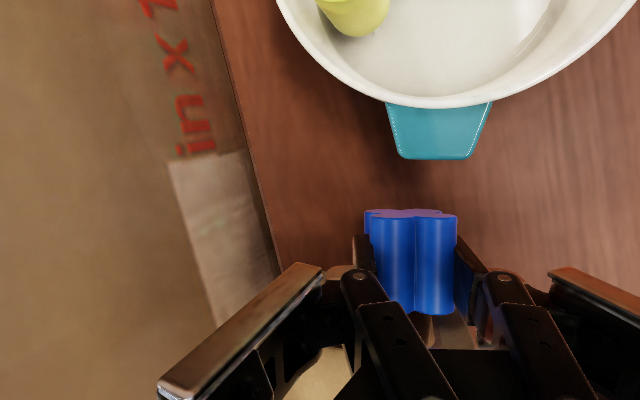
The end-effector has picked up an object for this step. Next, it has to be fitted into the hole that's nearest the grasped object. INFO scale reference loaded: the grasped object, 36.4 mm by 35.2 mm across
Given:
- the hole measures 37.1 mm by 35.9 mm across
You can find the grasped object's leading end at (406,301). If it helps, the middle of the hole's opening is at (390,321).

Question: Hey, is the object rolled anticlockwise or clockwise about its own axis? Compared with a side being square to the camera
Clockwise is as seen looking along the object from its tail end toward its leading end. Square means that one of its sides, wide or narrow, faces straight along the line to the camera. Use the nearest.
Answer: Anticlockwise

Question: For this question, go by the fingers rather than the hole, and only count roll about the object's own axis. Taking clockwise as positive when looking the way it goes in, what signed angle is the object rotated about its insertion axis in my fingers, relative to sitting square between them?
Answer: -5°

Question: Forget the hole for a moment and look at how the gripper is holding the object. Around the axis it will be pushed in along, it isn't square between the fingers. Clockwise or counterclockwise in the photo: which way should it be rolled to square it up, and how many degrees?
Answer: clockwise, 5 degrees

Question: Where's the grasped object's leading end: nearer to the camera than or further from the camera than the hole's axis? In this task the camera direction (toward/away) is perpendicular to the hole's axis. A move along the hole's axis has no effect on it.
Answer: Further

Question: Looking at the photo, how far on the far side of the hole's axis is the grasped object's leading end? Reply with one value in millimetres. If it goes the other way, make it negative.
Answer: 5.6

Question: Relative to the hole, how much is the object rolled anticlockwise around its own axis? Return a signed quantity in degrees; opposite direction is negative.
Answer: 14

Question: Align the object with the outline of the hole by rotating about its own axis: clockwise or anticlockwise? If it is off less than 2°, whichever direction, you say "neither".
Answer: Clockwise

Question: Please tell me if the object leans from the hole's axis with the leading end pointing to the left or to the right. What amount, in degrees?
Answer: Right, 5°

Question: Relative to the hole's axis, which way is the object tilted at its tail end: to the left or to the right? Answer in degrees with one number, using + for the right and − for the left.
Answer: -5

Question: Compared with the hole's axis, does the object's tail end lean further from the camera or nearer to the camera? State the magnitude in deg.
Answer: Further, 8°

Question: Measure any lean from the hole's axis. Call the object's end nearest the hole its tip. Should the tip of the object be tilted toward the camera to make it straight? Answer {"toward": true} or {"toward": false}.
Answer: {"toward": false}
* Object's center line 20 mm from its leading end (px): (407,257)
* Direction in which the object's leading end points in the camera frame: [0.00, 1.00, 0.07]
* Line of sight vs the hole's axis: 60°
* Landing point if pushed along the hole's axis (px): (404,317)
